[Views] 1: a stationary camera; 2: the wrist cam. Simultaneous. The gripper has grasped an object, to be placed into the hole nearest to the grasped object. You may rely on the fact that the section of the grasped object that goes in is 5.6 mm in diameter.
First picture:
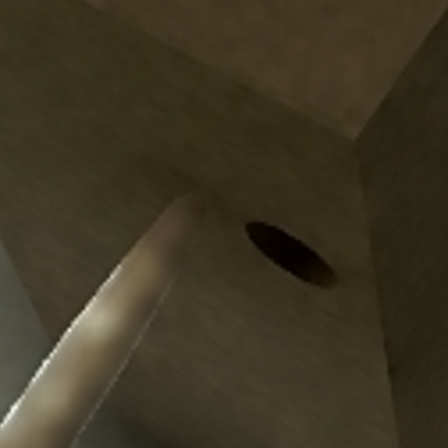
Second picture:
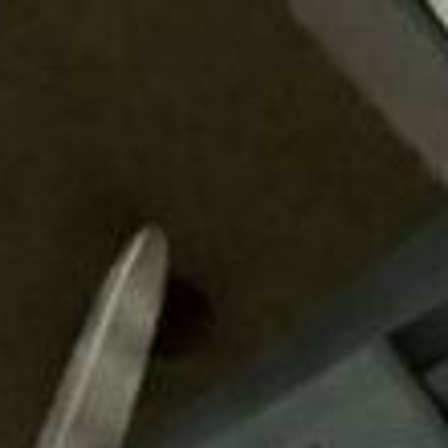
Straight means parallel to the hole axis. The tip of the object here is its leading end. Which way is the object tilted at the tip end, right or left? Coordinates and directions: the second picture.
Left
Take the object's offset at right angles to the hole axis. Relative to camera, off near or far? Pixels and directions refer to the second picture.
Near
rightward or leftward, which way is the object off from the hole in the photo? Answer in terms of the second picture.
leftward
